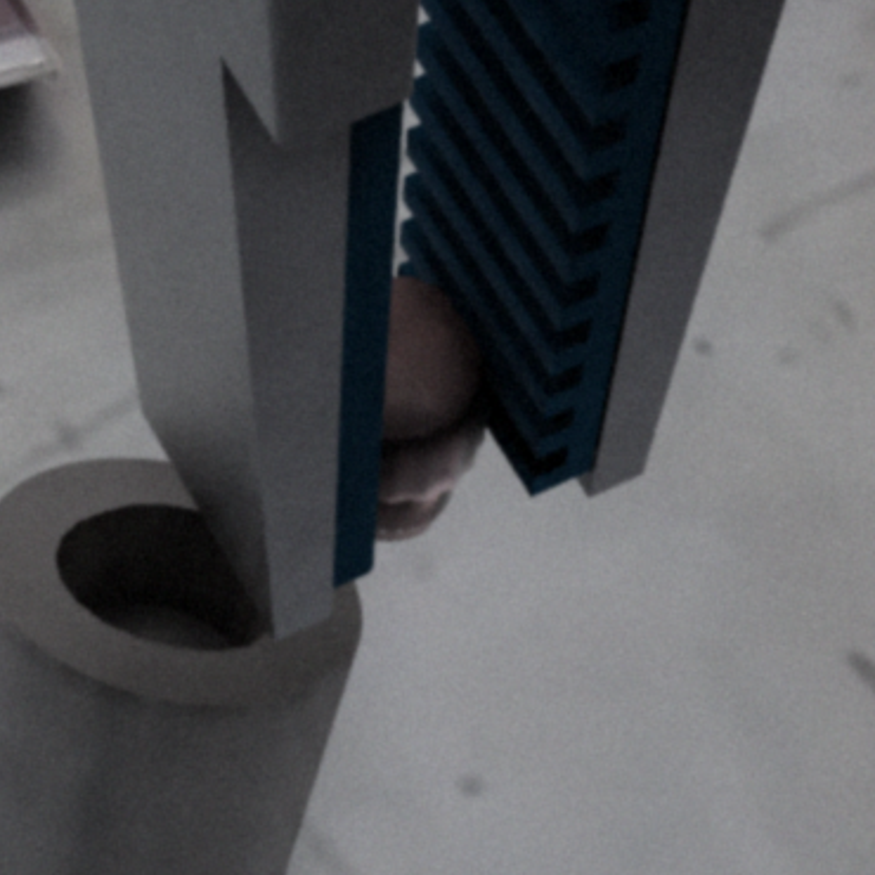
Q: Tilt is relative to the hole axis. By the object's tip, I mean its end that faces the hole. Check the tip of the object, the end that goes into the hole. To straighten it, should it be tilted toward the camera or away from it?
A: Toward the camera

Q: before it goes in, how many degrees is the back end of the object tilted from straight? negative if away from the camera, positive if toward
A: +24.9°

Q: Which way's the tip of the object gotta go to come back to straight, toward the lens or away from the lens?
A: Toward

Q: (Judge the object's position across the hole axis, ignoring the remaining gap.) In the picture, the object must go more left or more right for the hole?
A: More left

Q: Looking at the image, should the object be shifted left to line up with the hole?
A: Yes

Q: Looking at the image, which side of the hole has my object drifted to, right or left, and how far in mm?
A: Right, 11.0 mm

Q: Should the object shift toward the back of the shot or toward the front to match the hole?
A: Toward the back

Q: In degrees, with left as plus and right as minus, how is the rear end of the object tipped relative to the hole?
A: +7.6°

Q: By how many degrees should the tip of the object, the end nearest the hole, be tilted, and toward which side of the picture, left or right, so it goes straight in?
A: 7.6° to the left

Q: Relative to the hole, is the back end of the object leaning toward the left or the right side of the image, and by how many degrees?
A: Toward the left side, 7.6 degrees
